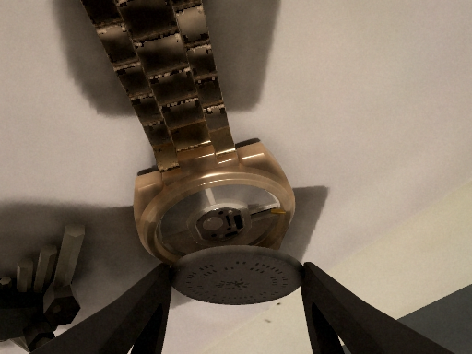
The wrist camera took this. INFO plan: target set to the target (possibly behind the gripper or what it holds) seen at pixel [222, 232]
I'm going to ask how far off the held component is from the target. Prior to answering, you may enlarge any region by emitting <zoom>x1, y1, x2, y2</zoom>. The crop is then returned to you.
<zoom>80, 94, 340, 354</zoom>
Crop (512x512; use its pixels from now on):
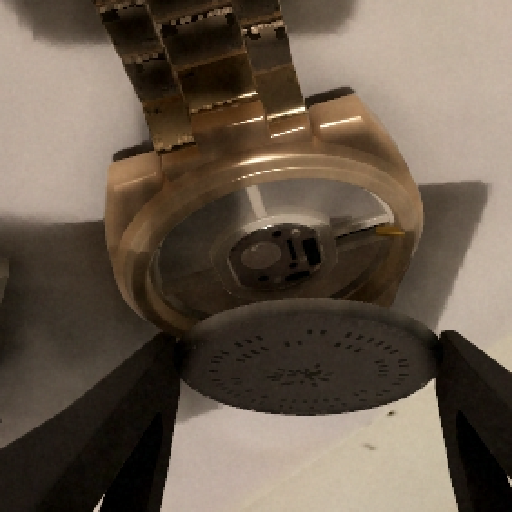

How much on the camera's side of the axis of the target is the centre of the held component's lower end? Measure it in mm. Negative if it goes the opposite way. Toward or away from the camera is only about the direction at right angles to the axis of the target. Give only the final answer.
-23

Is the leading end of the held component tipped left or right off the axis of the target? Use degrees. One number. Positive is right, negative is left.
13

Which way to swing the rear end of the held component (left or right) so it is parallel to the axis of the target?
right

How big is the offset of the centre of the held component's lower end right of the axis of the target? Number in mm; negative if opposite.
1

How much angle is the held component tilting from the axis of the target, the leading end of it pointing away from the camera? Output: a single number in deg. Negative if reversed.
-2

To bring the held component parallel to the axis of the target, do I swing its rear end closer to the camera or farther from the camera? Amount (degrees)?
closer, 2°

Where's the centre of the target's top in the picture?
[280, 271]

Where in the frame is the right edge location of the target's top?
[418, 235]

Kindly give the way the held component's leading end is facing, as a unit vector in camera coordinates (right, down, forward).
[-0.01, -0.74, 0.67]

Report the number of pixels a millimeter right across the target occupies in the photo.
5.7

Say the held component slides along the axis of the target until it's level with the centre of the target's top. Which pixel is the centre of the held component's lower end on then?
[301, 333]
